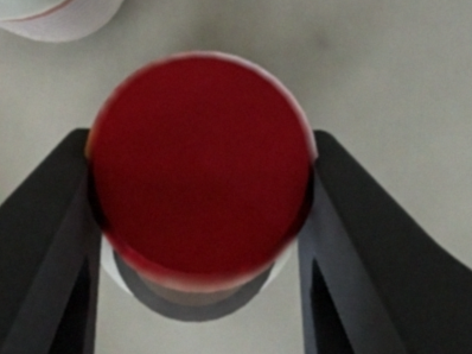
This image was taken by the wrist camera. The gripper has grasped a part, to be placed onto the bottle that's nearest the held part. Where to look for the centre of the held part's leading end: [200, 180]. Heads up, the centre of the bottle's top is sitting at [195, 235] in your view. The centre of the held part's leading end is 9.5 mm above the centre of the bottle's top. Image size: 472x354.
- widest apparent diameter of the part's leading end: 218 px
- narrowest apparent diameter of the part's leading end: 213 px
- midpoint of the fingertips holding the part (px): [200, 169]
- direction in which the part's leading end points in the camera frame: [-0.02, 0.31, 0.95]
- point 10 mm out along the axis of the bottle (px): [195, 247]
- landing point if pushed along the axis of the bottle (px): [199, 174]
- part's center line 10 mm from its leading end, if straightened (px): [201, 187]
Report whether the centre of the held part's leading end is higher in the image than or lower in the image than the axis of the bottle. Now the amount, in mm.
7.6 mm higher
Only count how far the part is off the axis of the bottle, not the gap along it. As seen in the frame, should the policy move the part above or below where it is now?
Below
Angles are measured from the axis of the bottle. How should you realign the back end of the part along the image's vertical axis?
Tilt it down
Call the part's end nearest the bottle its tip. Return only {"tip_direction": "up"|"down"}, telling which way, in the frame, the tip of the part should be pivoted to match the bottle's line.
{"tip_direction": "up"}
